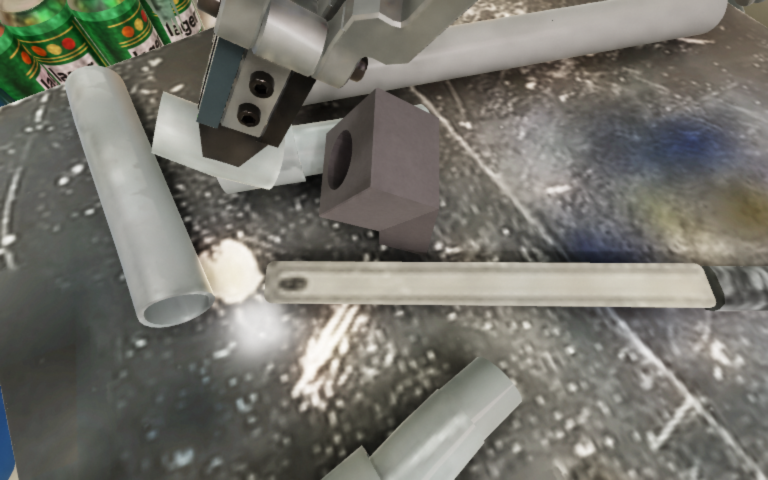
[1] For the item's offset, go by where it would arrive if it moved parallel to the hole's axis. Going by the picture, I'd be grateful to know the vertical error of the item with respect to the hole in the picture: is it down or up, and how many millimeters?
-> Down, 8 mm
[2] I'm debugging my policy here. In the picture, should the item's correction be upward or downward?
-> Upward
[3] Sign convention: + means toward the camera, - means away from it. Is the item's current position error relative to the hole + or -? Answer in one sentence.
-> The error is -.
